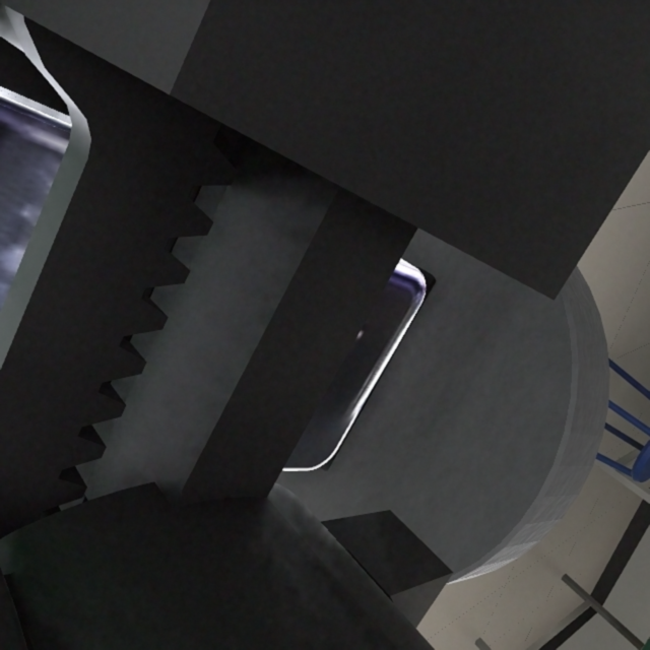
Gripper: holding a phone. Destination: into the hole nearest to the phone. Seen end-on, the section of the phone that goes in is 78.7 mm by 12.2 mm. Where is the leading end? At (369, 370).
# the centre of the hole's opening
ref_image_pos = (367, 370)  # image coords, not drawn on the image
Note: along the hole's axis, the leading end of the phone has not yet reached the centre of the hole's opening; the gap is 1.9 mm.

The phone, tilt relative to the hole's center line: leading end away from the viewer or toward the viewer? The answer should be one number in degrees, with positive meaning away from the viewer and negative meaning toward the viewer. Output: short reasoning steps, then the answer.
If it were straight, the phone would be seen about 39° from end-on
It's seen about 39° from end-on
Its rear end leans 39 - 39 = 0°
Answer: 0
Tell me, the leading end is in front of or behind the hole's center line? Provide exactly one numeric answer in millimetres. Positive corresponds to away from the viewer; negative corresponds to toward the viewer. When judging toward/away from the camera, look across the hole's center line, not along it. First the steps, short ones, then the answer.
Leading end at (369, 370), hole at (367, 370)
Gap along the axis ≈ 1.9 mm
Pushed straight in, it lands at (372, 371)
Its miss has a component of 5.2 px toward the viewer
Scale that way ≈ 2.24 px/mm
Offset = 5.2 / 2.24 = 2.3 mm
Answer: -2.3
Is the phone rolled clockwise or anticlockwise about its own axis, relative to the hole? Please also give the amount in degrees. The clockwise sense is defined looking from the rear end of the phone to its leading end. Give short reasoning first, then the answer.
Across its leading end, its midline runs from (323, 450) to (418, 284)
Matched to the hole, that would run from (323, 451) to (418, 284)
So it's rolled about 0°
Answer: 0°
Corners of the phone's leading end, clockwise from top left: (406, 276), (430, 292), (333, 461), (314, 440)
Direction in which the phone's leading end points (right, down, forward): [0.68, 0.17, 0.71]
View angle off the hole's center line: 39°
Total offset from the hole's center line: 2.3 mm
